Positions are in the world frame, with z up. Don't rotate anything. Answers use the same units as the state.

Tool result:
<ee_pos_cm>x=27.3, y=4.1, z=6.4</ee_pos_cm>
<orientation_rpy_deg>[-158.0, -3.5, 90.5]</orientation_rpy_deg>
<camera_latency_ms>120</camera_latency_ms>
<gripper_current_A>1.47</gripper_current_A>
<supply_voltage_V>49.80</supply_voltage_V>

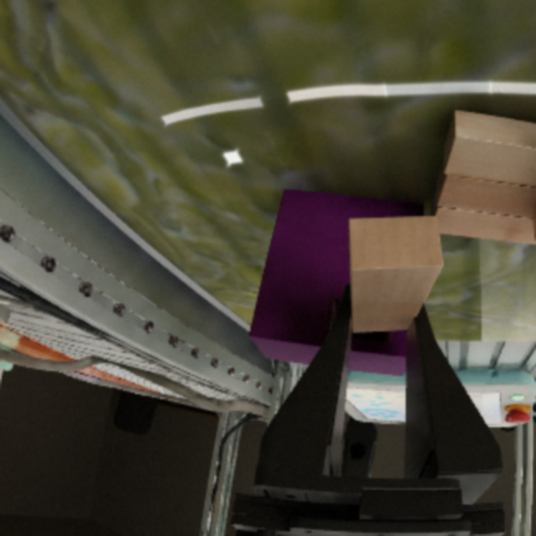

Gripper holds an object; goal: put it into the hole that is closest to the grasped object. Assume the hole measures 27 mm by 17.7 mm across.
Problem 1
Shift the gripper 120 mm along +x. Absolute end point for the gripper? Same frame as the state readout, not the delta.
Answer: x=39.3, y=4.1, z=6.4
